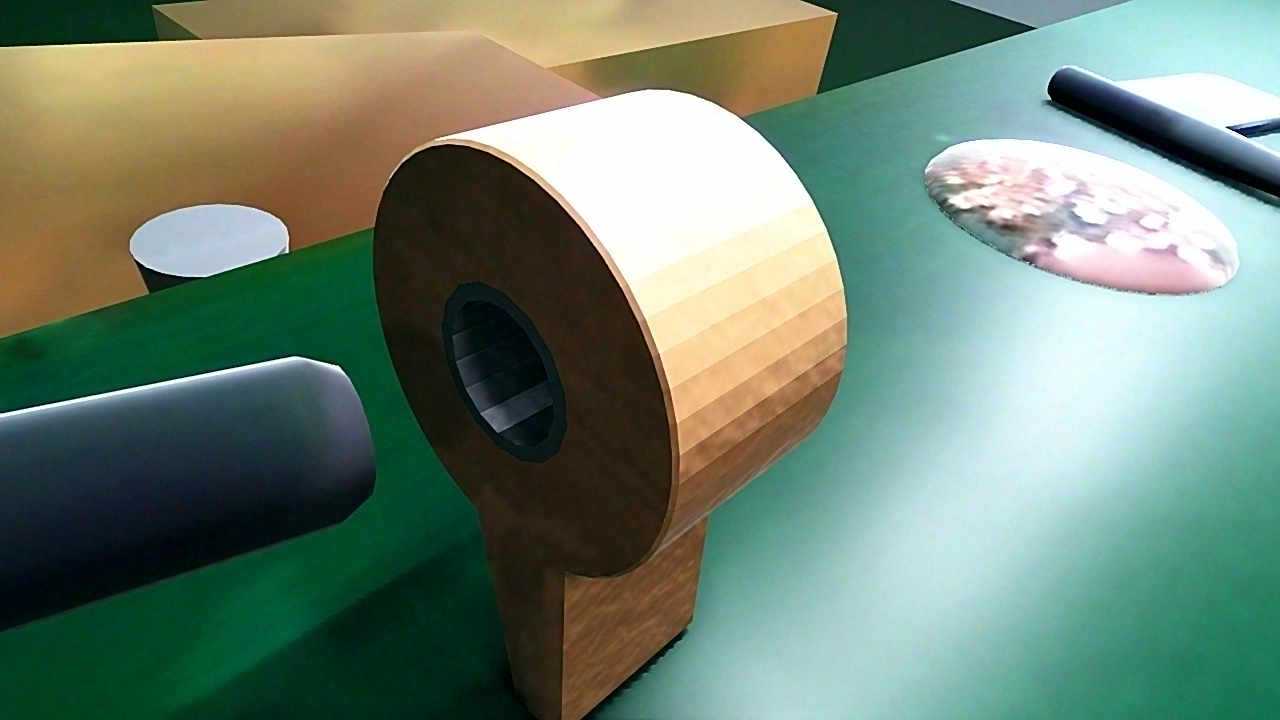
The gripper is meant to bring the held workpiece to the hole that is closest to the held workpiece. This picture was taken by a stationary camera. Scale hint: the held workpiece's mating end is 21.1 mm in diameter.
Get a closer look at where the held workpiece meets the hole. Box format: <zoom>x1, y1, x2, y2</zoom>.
<zoom>0, 60, 660, 720</zoom>
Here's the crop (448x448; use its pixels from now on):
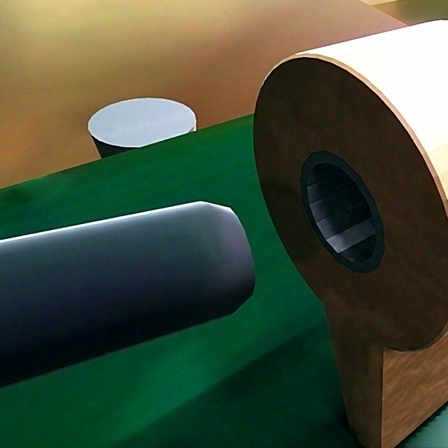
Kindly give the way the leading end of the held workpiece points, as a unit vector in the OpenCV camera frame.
[0.78, -0.20, 0.59]
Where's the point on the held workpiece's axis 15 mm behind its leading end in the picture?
(148, 275)
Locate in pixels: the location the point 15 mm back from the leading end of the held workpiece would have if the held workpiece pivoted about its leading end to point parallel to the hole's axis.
(155, 290)
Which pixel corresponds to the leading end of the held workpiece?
(236, 253)
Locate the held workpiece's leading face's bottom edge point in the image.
(250, 302)
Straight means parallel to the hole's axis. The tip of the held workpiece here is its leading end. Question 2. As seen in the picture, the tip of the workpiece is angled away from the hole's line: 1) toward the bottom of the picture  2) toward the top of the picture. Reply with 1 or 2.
1
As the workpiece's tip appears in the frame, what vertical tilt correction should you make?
Tip tilted up
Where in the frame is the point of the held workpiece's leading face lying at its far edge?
(223, 260)
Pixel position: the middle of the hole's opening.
(339, 213)
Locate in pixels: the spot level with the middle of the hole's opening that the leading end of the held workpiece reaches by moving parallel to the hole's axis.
(329, 209)
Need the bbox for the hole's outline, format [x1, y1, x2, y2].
[307, 163, 376, 262]
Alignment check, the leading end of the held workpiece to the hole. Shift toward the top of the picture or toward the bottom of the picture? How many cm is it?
0.17 cm down
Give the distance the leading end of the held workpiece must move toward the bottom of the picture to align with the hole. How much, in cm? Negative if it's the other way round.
0.17
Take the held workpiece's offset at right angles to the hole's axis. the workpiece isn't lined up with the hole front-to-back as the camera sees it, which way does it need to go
forward, toward the camera
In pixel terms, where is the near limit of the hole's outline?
(367, 201)
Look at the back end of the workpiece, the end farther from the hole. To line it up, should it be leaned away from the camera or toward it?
Toward it
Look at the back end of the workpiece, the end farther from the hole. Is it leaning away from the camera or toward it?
Away
